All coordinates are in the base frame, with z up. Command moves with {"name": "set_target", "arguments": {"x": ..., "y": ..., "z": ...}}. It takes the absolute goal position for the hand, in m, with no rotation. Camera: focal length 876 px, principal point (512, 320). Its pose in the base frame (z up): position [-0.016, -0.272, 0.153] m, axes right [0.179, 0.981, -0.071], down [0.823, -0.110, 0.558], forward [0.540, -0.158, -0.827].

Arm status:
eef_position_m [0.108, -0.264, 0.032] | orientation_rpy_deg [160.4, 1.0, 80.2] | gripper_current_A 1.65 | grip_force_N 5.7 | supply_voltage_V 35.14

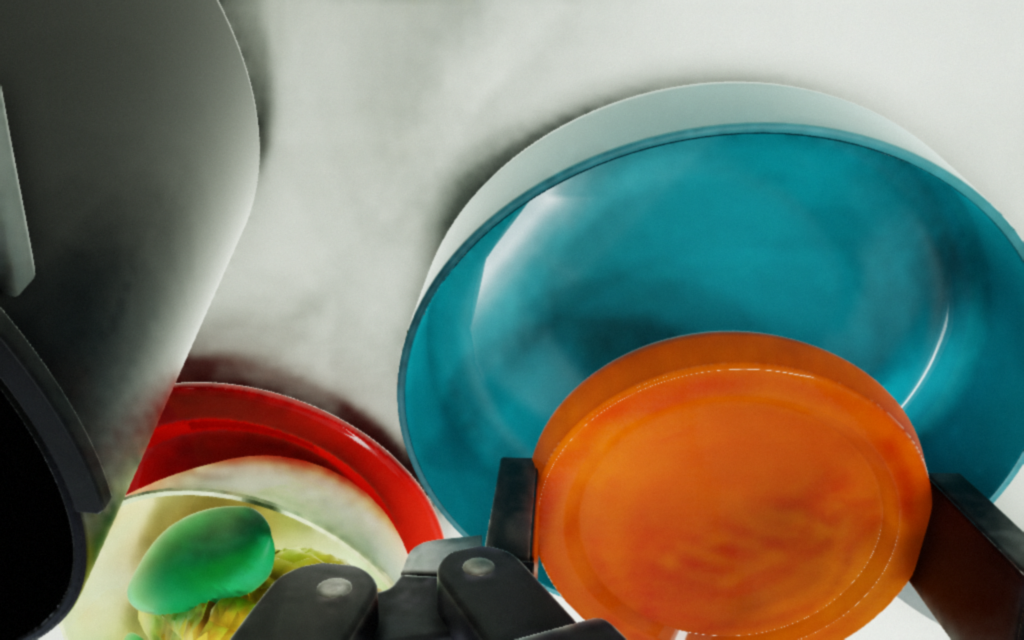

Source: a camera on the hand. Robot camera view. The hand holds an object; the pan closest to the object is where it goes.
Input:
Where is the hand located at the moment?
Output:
[0.108, -0.264, 0.032]
